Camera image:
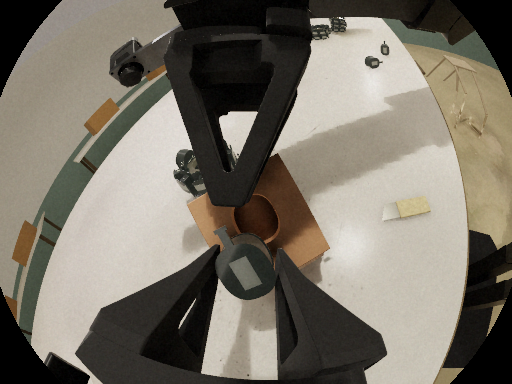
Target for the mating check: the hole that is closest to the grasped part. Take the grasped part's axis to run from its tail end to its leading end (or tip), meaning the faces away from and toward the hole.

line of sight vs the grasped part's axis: 23.9 degrees
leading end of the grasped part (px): (248, 258)
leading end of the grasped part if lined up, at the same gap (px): (255, 221)

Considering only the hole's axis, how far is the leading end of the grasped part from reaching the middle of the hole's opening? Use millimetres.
Unclear when looking along the axis: roughly 6 to 19 mm. A look from the side would help.

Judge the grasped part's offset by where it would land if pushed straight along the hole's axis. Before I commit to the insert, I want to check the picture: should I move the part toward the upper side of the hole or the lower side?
Move it toward the upper side in the picture.

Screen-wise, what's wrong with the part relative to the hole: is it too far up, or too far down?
It's too far down on the screen.
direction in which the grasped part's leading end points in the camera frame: [0.03, -0.06, 1.00]
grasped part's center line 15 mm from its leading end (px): (246, 269)

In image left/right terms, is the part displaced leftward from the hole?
Yes

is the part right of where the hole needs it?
no

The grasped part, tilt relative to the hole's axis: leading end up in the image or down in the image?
up

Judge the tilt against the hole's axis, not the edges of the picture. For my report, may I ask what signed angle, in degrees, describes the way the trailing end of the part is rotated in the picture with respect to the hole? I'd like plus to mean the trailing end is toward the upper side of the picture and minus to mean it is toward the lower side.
-7.1°
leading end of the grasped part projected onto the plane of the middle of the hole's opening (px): (249, 254)
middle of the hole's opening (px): (255, 220)
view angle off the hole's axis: 4.9 degrees
